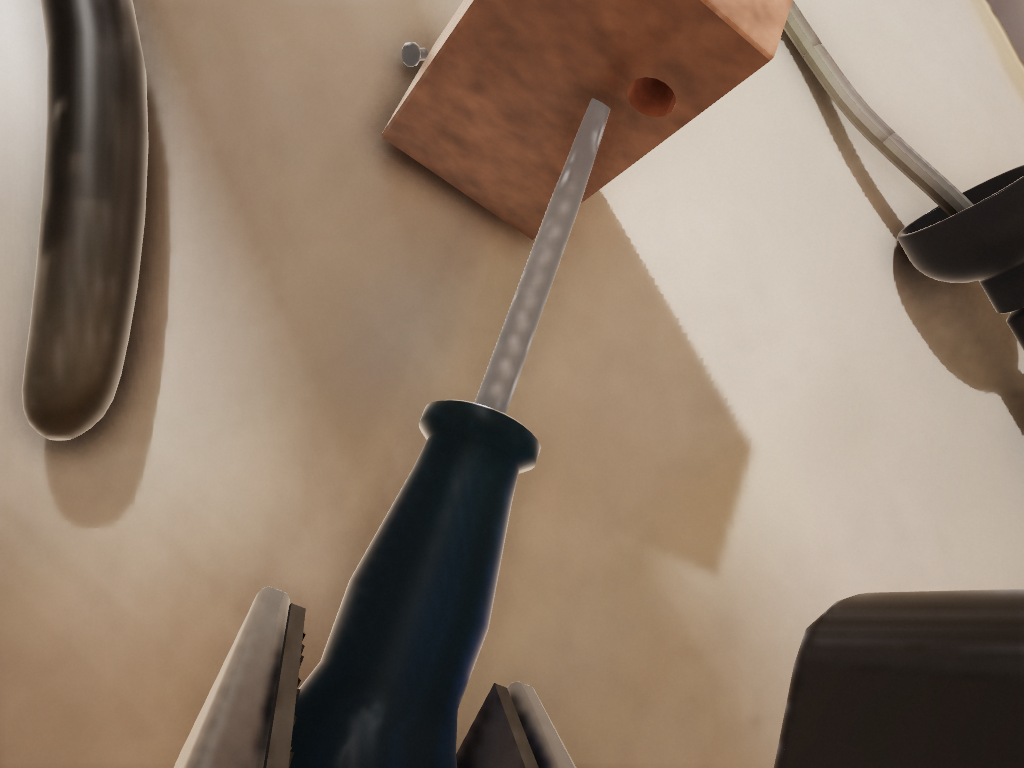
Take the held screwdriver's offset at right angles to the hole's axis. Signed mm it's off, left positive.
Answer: 7.8 mm
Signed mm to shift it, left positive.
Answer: -7.8 mm
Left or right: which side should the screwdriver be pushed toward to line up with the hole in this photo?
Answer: right
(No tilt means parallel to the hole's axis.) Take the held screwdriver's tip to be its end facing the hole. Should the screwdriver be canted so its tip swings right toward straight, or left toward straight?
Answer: Right
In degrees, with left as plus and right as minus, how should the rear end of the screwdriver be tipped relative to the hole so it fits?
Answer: +3.1°
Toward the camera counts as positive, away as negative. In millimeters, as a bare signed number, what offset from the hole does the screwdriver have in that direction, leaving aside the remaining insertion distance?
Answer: -3.9
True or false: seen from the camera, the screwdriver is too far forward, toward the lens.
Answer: False
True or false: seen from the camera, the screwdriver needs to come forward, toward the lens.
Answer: True
